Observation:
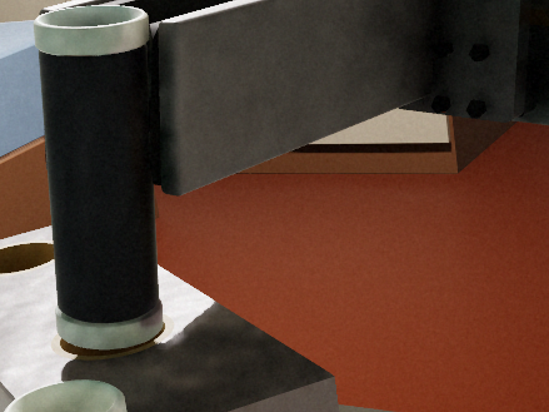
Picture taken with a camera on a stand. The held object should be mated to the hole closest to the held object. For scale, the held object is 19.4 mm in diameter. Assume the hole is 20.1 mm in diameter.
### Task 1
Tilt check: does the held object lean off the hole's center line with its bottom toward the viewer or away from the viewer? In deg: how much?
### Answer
3 degrees away
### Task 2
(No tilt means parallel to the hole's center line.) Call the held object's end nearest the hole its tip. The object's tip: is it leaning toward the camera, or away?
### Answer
away
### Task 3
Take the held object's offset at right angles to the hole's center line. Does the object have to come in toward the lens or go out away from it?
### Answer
out
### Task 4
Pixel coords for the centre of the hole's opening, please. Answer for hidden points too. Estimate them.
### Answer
(112, 334)
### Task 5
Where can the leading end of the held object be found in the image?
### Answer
(110, 328)
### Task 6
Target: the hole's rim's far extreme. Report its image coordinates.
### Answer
(109, 315)
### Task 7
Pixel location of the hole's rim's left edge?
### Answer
(59, 343)
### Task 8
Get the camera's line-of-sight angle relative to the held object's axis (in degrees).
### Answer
66
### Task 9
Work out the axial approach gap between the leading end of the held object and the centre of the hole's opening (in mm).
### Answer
4.4
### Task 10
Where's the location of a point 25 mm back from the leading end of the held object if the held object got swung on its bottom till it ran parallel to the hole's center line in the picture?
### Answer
(85, 197)
